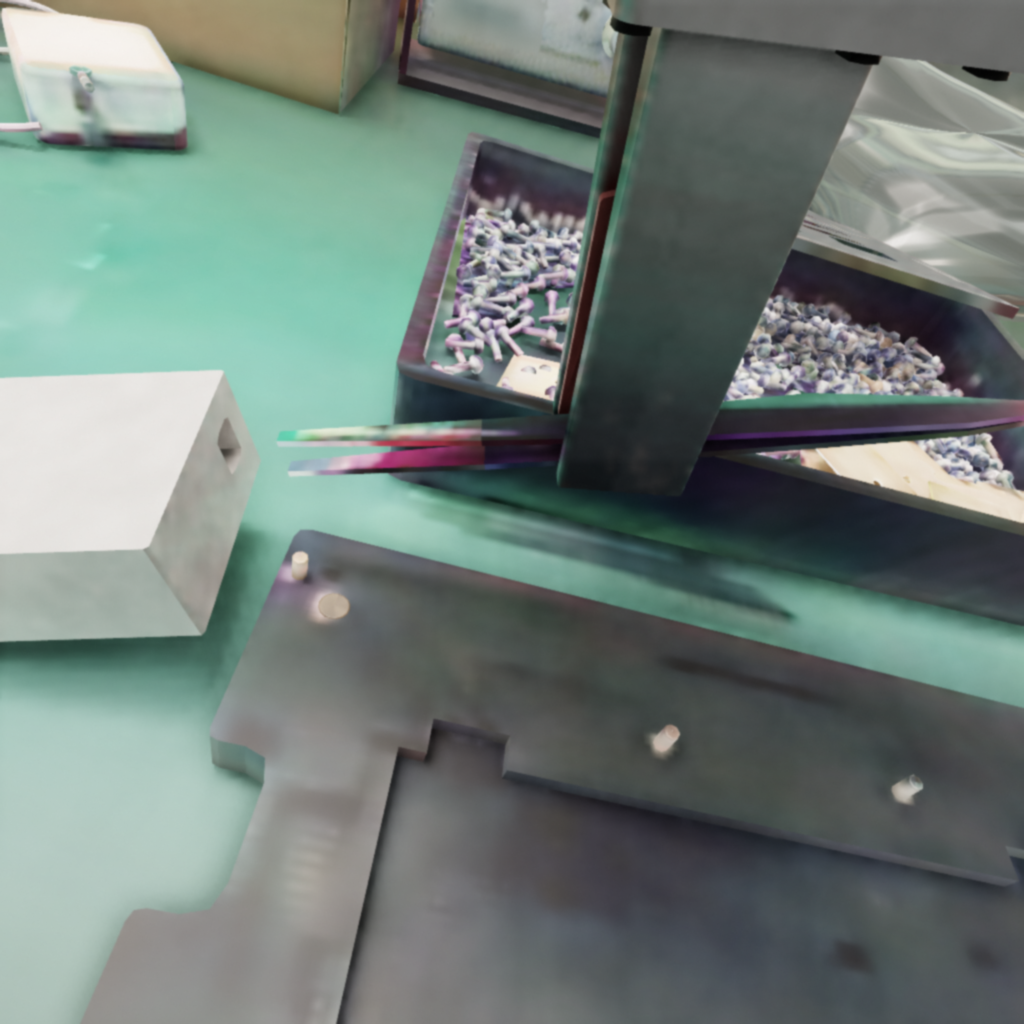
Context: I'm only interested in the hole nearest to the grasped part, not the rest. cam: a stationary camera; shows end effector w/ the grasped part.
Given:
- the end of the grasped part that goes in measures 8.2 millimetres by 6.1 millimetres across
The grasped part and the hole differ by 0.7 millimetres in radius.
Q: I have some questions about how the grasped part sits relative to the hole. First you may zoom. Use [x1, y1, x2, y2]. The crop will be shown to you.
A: [90, 330, 460, 700]
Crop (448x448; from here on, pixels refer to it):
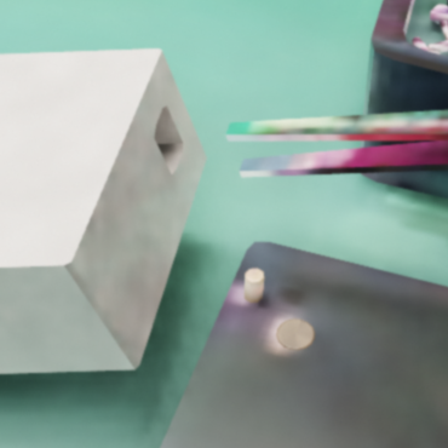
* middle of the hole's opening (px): (169, 140)
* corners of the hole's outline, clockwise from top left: (165, 101), (184, 146), (173, 178), (152, 134)
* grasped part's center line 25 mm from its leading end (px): (396, 141)
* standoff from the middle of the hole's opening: 12.1 mm
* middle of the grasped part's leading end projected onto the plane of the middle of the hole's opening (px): (157, 153)
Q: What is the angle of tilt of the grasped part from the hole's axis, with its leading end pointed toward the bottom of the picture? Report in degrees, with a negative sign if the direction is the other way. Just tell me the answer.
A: 1
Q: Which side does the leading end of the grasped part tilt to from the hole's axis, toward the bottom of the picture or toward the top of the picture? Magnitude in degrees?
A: down, 1°
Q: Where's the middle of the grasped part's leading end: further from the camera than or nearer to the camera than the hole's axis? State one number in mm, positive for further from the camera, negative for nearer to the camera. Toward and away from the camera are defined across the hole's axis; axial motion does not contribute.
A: -4.9
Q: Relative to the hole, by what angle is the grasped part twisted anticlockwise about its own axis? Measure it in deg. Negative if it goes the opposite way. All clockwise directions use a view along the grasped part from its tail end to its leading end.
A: -6
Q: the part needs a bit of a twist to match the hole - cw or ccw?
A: ccw
